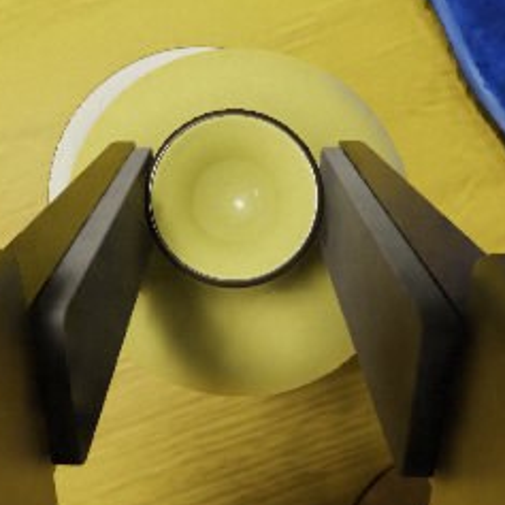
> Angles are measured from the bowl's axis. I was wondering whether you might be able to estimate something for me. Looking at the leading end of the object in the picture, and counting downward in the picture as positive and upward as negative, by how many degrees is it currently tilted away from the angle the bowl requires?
-3°
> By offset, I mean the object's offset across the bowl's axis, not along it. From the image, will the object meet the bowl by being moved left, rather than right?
Yes
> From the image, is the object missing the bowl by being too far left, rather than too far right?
No
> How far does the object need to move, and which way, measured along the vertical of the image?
13.4 mm toward the top
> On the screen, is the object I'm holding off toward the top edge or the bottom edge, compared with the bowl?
bottom
